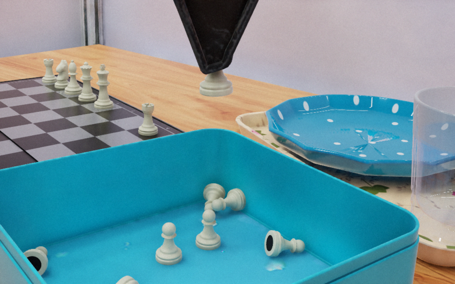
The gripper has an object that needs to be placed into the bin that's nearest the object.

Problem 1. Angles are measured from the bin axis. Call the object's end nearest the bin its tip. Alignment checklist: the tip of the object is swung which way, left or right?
right
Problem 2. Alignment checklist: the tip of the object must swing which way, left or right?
left
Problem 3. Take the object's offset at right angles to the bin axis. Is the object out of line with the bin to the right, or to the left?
right
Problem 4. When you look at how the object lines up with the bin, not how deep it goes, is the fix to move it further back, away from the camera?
Yes
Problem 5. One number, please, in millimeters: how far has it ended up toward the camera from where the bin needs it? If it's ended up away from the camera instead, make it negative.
+4.6 mm
